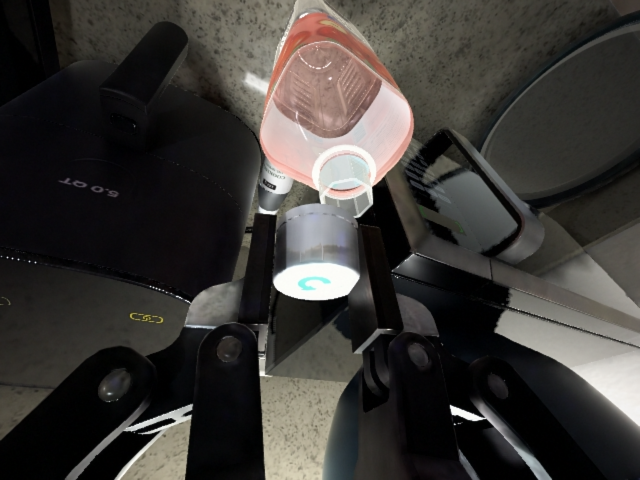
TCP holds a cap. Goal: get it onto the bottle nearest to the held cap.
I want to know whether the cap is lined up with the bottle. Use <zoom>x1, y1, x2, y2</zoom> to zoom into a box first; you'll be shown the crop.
<zoom>250, 140, 430, 320</zoom>
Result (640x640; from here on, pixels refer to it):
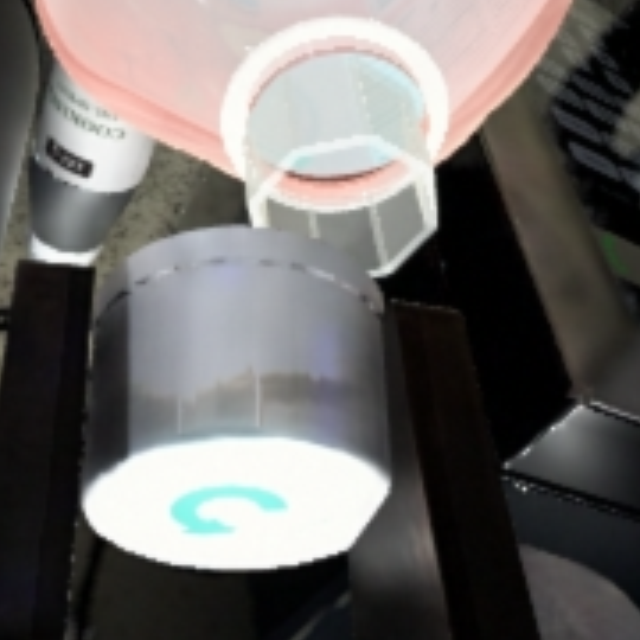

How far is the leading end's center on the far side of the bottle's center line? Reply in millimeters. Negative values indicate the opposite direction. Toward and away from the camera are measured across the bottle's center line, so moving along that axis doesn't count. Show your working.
Leading end at (240, 319), bottle at (343, 215)
Gap along the axis ≈ 22.2 mm
Pushed straight on, it lands at (232, 190)
Its miss has a component of 39.1 px toward the camera
Scale that way ≈ 6.24 px/mm
Offset = 39.1 / 6.24 = 6.3 mm
=> -6.3

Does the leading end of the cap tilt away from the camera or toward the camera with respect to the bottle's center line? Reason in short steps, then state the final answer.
If it were straight, the cap would be seen about 46° from end-on
It's seen about 53° from end-on
Its tail end leans 53 - 46 = 7° away from the camera, so its leading end points toward the camera
=> Toward

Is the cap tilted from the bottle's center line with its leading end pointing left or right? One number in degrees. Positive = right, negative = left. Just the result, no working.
+3
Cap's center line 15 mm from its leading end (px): (241, 441)
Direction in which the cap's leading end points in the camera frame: [-0.01, -0.83, 0.56]
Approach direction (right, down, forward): [-0.05, -0.74, 0.67]
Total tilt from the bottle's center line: 8°
